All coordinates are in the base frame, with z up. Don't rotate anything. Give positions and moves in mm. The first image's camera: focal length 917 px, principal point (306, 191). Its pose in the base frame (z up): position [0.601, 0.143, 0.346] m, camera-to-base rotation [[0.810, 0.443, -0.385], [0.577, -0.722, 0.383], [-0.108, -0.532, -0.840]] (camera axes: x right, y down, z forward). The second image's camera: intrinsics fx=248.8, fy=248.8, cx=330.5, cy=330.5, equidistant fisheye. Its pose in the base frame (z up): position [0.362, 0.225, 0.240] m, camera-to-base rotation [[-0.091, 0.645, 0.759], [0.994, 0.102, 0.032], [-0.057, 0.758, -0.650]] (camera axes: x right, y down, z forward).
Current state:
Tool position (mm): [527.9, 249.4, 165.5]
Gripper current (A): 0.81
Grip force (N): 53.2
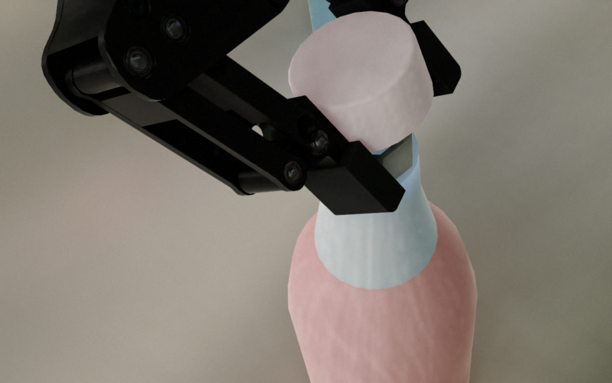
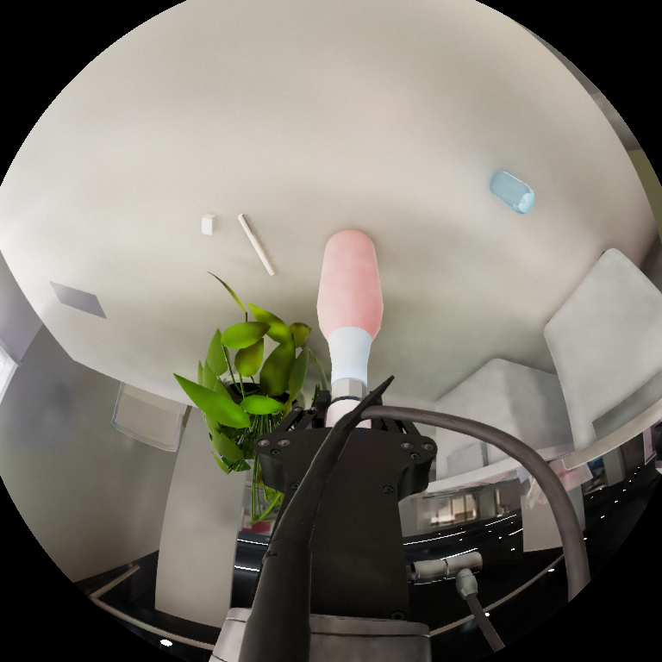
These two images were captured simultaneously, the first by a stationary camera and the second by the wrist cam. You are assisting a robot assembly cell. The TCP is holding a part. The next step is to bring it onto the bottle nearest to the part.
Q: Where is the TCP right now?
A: [527.9, 249.4, 165.5]
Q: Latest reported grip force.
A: 53.2 N
